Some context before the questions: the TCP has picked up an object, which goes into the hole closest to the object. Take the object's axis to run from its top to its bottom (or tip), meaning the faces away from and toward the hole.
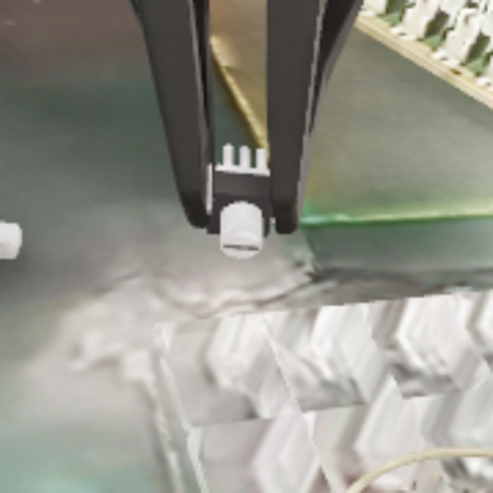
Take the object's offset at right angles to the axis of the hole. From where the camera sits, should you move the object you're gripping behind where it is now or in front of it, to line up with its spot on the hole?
In front

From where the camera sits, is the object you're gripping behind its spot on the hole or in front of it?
Behind

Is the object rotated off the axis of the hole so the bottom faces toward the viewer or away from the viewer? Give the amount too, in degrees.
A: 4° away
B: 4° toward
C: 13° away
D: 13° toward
C

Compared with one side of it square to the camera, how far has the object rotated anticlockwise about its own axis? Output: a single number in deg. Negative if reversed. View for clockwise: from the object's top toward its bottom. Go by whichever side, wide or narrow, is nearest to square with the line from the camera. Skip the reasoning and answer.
+9

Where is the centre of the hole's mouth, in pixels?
(224, 369)

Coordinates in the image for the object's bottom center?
(237, 224)

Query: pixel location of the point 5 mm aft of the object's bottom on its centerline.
(241, 203)

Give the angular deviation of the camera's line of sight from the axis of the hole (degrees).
47°

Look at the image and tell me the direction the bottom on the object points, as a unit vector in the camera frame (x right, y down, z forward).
[-0.22, 0.66, 0.72]

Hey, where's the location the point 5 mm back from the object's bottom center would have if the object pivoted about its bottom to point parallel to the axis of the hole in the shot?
(242, 199)

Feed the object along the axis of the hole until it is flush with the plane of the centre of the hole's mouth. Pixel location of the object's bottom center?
(211, 342)

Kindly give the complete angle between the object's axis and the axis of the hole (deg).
13°
